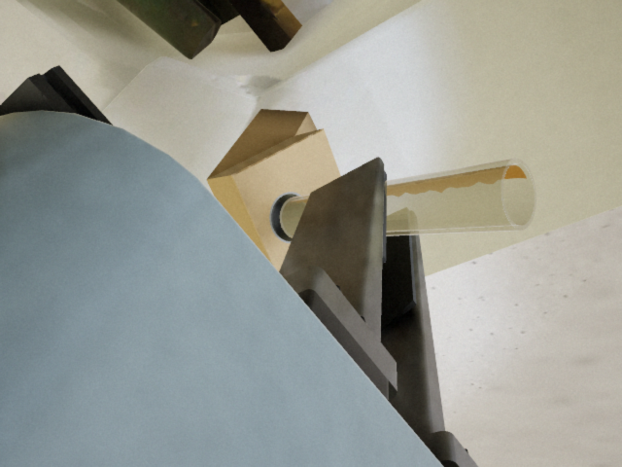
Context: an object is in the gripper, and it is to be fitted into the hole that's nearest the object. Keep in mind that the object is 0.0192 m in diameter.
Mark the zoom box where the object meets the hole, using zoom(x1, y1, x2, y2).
zoom(220, 120, 410, 310)
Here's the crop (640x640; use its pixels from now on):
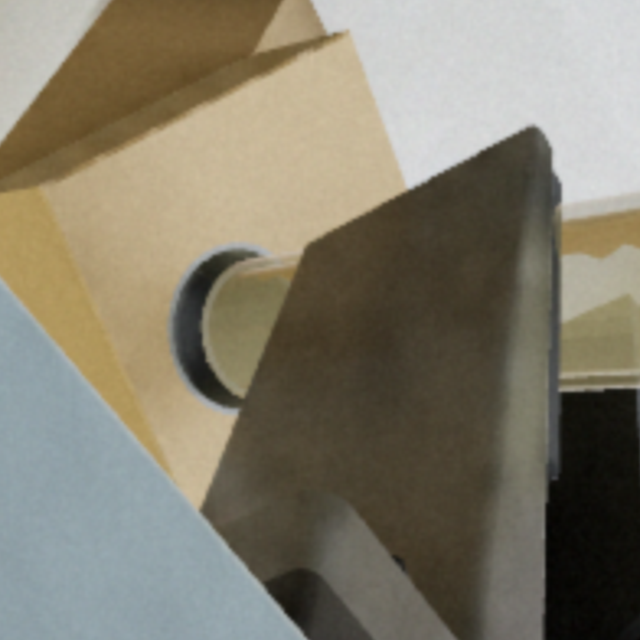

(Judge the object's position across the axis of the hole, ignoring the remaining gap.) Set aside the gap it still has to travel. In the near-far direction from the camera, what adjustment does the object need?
Move it farther from the camera.

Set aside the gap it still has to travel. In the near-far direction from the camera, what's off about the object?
It's too near the camera.

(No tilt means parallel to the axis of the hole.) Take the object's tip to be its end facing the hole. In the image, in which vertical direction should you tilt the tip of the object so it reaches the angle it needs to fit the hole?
Up

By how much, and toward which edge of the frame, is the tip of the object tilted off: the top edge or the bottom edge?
3° toward the bottom edge

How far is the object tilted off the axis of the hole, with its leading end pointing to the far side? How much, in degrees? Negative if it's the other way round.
0

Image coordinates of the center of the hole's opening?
(240, 329)

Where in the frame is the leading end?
(261, 330)

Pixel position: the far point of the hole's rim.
(304, 328)

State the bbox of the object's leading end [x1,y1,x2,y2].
[200, 258, 317, 402]

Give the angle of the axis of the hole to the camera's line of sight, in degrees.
36

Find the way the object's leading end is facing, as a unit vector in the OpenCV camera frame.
[-0.61, 0.04, 0.79]

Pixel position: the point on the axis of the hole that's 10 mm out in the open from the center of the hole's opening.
(284, 328)

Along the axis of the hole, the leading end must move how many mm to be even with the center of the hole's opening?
9 mm

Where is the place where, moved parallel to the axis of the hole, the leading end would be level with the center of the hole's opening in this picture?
(220, 330)

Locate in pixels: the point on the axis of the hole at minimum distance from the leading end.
(281, 328)
